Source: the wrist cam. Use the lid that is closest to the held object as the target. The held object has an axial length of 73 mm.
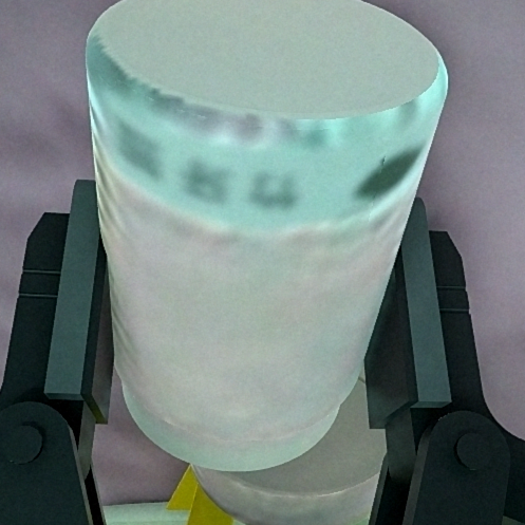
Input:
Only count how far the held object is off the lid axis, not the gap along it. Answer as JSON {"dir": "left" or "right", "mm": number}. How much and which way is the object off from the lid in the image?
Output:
{"dir": "left", "mm": 13.2}
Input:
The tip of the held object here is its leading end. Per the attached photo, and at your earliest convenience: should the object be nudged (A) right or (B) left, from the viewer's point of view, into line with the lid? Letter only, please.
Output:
A
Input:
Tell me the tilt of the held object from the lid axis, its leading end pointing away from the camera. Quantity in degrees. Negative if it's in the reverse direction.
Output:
+6
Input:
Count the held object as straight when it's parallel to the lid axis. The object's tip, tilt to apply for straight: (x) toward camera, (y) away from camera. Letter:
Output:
x
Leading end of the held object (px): (233, 373)
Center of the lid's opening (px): (296, 397)
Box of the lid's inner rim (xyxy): [189, 326, 407, 490]
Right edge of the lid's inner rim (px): (405, 392)
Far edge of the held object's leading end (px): (234, 297)
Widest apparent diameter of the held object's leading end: 220 px
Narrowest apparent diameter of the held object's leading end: 173 px
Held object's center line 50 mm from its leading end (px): (255, 175)
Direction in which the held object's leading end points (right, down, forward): [-0.09, 0.75, 0.66]
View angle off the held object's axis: 39°
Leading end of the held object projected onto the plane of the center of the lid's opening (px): (235, 397)
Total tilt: 10°
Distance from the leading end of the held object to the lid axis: 13.3 mm
